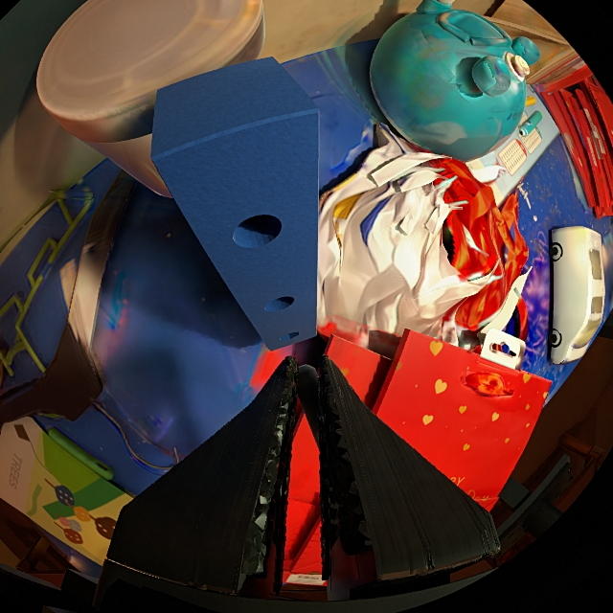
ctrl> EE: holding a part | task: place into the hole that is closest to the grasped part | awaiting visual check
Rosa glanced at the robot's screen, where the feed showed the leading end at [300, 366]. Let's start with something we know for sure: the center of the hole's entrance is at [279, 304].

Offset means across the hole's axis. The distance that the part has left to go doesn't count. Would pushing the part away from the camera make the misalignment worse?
No
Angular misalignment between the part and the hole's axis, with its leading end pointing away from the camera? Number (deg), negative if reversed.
-15
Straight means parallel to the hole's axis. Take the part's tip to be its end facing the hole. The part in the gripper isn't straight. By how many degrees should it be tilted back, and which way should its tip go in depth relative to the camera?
15°, tip away from the camera
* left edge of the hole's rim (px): [264, 309]
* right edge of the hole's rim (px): [294, 299]
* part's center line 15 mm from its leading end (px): [314, 403]
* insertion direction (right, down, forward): [-0.33, -0.88, 0.35]
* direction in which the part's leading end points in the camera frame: [-0.34, -0.94, 0.09]
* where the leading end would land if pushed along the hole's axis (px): [277, 300]
